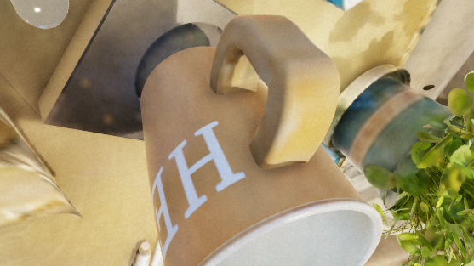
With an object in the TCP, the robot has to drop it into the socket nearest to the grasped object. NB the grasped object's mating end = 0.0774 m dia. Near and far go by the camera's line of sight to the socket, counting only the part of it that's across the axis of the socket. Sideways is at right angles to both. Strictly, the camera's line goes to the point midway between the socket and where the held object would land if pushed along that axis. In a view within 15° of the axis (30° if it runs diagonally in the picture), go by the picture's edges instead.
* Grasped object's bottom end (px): (195, 93)
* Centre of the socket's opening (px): (187, 72)
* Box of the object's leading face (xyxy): [140, 45, 245, 134]
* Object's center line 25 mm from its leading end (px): (206, 116)
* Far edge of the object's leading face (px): (219, 122)
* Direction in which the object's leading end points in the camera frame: [-0.32, -0.55, 0.77]
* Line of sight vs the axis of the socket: 43°
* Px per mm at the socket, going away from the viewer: 1.0
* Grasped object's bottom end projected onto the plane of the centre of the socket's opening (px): (184, 79)

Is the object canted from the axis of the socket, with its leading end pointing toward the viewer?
No

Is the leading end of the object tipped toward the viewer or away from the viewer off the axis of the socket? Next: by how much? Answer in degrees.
Away, 8°

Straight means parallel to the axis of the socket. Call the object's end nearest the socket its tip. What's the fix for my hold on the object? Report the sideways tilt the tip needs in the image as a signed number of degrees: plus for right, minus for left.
-9°

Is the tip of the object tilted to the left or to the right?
The tip is tilted to the right.

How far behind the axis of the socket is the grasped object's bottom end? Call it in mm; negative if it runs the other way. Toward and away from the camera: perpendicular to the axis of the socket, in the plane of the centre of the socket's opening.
3.0

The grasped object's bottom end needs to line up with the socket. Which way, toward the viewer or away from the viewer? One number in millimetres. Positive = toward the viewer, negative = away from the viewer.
3.0

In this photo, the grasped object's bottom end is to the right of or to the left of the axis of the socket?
Left

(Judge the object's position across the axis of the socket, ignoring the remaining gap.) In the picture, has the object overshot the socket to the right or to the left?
It has overshot to the left.
